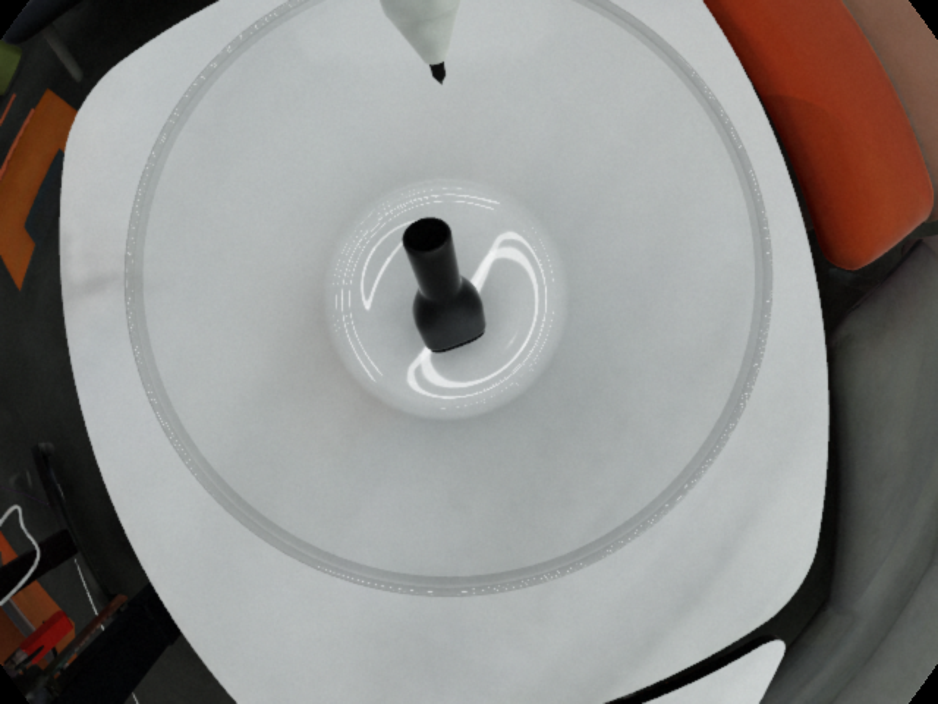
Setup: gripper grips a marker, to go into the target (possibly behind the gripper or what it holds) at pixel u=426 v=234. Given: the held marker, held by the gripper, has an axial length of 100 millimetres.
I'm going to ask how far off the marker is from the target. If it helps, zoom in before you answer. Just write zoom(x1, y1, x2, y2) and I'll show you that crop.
zoom(290, 0, 680, 390)
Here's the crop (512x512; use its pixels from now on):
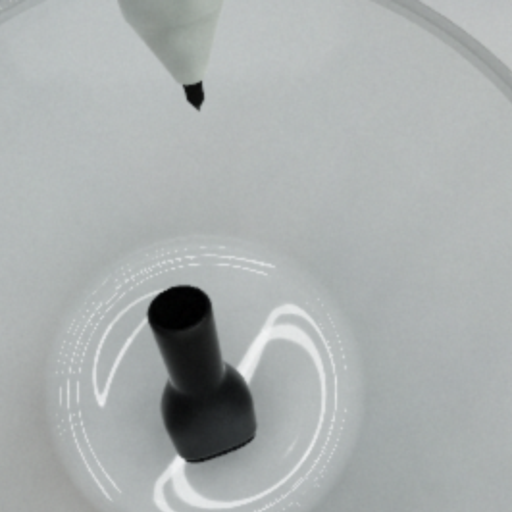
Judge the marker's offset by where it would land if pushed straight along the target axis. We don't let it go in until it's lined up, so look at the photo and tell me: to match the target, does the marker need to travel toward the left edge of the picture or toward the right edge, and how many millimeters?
Toward the left edge, 8.0 mm
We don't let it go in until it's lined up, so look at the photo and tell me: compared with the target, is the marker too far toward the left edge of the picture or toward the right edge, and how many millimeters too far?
Toward the right edge, 8.0 mm
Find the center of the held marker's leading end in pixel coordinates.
x=199, y=111
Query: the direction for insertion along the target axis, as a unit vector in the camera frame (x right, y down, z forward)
[0.10, 0.40, 0.91]
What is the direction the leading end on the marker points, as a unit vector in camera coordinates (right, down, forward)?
[0.10, 0.15, 0.98]
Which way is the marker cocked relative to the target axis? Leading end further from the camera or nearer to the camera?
Further
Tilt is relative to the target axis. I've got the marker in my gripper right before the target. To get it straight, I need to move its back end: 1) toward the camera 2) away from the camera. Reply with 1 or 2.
2
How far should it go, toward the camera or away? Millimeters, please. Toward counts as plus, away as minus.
-3.6 mm
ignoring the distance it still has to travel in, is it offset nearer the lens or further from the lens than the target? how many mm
nearer the lens, 3.6 mm
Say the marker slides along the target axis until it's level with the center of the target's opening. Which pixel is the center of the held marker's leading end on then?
x=233, y=313
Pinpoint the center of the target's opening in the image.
x=178, y=308
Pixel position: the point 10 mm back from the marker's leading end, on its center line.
x=181, y=37
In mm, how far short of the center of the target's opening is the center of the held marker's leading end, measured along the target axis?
33.8 mm
